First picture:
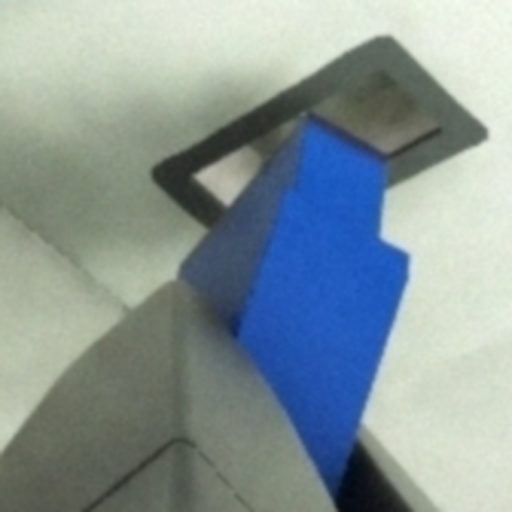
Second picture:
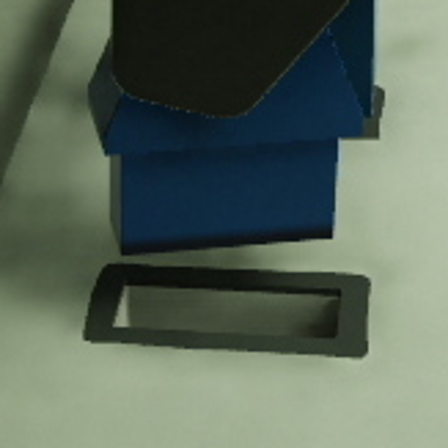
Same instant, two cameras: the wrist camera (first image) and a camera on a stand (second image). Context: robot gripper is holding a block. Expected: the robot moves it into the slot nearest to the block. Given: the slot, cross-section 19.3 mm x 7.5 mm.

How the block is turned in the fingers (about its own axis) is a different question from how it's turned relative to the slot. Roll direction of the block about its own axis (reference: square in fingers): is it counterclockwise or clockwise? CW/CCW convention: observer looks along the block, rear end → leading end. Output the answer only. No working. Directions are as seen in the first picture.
Counterclockwise
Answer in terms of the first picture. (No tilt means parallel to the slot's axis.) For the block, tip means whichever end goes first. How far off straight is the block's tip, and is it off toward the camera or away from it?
3.8°, away from the camera
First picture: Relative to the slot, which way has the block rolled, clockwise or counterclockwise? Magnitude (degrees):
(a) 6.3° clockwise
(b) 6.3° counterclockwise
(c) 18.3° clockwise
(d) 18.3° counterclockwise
d
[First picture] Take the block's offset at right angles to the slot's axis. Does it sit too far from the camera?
No.
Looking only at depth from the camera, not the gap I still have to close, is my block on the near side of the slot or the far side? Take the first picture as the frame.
It's on the near side.
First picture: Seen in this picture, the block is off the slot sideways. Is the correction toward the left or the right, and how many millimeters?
Toward the right, 1.7 mm
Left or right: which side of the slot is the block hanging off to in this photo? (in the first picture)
left
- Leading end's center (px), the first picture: (279, 212)
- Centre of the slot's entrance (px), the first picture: (311, 155)
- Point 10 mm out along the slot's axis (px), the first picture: (298, 253)
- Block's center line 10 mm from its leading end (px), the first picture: (261, 313)
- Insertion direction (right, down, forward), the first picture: [0.12, -0.65, 0.75]
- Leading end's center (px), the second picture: (220, 228)
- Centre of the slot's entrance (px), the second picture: (227, 307)
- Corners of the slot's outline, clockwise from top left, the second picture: (123, 277), (342, 289), (337, 339), (110, 327)
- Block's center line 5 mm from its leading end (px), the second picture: (221, 176)
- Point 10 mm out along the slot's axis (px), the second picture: (224, 209)
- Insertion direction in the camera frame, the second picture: [0.06, 0.86, 0.51]
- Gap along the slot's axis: 7.0 mm
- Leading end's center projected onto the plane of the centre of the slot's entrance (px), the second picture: (222, 296)
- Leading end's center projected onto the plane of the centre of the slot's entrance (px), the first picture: (290, 145)
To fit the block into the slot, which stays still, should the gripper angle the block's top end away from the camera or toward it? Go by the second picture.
Angle the top end 3.0 degrees toward the camera.
